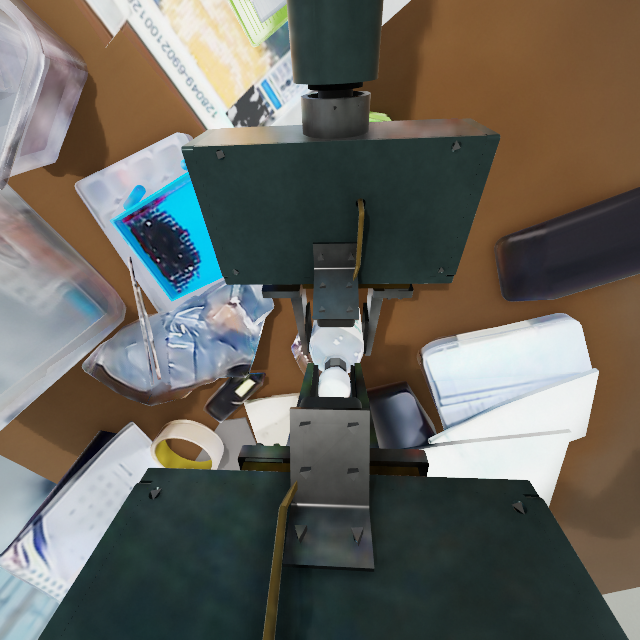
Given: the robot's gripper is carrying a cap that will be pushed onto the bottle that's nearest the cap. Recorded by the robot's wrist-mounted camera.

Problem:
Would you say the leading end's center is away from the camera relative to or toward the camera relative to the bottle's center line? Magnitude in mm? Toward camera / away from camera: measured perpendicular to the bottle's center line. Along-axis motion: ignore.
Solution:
toward, 3.0 mm
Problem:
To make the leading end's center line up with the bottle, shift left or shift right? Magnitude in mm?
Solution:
right, 0.7 mm
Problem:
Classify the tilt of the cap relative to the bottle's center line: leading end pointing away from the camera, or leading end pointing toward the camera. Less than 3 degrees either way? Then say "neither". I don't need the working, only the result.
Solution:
away
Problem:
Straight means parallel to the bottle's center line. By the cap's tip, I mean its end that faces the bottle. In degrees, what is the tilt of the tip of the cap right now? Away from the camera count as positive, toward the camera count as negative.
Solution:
+8°
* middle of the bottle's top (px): x=335, y=374
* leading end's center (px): x=334, y=381
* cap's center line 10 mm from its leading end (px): x=334, y=389
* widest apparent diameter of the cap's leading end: 32 px
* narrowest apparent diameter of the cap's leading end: 27 px
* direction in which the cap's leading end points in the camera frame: [0.07, -0.35, 0.94]
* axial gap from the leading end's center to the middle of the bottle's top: 11.8 mm
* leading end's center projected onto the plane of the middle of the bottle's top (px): x=334, y=371
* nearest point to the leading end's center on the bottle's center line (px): x=335, y=385
